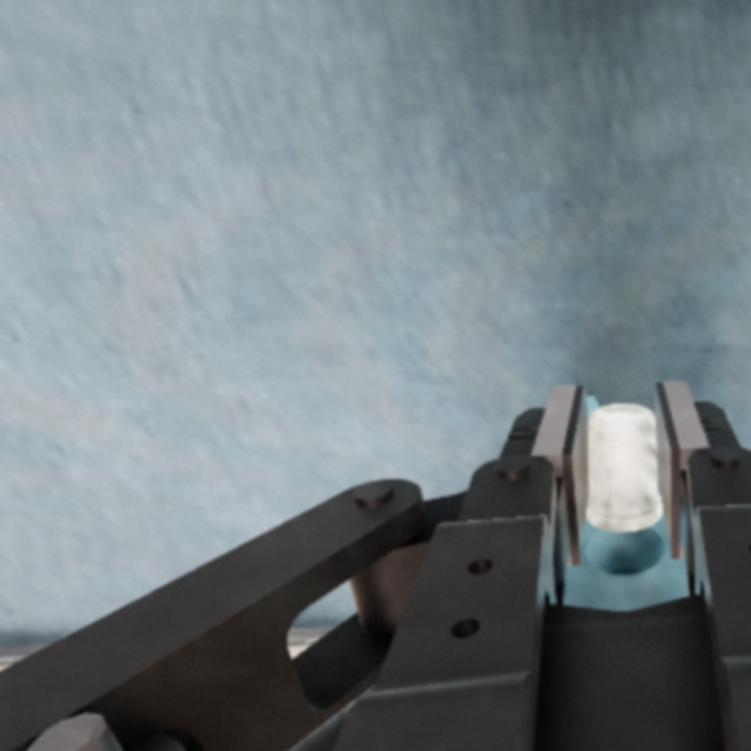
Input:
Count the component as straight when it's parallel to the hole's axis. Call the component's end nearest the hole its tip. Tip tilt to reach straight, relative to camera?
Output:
10.0° away from the camera.
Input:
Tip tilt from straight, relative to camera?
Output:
10.0° toward the camera.
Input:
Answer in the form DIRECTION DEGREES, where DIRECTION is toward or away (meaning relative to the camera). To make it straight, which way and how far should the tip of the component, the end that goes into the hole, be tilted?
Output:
away 10.0
